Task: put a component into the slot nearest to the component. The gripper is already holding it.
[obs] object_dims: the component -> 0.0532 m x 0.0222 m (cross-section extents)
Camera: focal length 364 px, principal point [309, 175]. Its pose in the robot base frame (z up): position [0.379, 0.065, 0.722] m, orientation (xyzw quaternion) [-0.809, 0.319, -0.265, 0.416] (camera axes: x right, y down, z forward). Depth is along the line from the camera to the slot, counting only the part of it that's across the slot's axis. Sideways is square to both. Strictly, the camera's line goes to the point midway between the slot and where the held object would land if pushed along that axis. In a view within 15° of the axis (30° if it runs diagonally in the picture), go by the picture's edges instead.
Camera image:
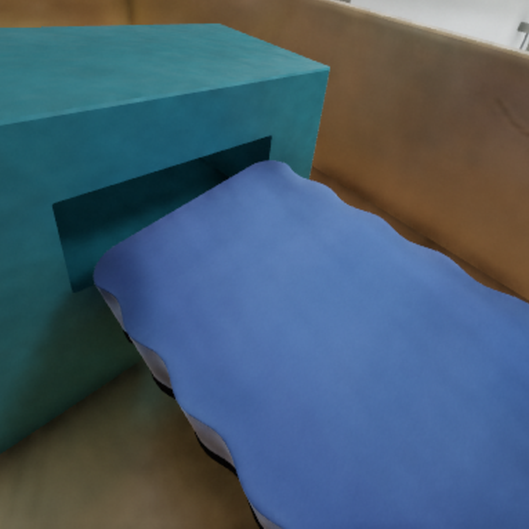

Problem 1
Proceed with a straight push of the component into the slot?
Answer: No. Twist the component 11.5 degrees clockwise, as seen from its back end. Move the component 0.0032 m up in the image and 0.0080 m closer to the camera. Then slide it straight in.

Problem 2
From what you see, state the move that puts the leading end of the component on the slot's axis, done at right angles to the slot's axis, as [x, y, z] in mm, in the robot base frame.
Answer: [-1.9, 0.0, 8.5]

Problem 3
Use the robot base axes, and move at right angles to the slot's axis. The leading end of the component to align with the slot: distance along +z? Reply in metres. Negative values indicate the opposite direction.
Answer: 0.0085

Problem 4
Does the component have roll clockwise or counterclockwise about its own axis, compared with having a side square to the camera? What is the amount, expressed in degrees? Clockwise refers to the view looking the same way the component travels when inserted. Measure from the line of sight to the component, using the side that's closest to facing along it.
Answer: 21.3 degrees clockwise

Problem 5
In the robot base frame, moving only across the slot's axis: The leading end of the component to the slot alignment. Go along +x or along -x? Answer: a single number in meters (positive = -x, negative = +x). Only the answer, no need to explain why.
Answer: 0.0019
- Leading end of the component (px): [197, 230]
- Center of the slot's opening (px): [186, 203]
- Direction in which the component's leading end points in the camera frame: [-0.74, -0.43, 0.52]
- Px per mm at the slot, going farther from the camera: 2.8
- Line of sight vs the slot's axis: 47.2 degrees
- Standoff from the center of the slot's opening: 0.0018 m
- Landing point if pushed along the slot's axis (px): [193, 226]
